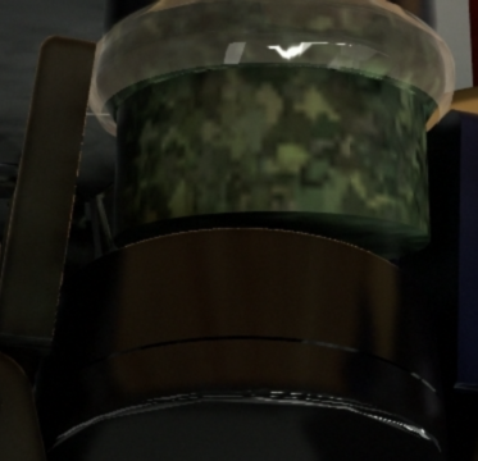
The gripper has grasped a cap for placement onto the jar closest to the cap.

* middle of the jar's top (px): (272, 245)
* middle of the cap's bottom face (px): (241, 334)
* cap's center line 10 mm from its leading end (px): (241, 405)
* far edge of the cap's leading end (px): (244, 412)
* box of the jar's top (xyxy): [112, 211, 430, 270]
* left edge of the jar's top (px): (113, 245)
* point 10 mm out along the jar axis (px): (272, 320)
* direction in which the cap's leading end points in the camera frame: [-0.03, -0.83, 0.56]
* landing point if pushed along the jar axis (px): (241, 246)

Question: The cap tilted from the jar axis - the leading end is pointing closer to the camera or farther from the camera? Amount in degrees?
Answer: 23 degrees farther

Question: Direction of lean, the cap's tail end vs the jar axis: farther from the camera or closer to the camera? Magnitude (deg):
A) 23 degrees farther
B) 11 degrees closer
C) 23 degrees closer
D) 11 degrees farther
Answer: C

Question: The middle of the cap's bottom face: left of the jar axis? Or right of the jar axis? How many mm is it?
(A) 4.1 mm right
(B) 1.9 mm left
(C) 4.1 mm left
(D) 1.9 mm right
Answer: C

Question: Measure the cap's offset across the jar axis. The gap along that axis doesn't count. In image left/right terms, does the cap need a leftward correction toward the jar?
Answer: No

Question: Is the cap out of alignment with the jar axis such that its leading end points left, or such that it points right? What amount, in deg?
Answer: 0 degrees
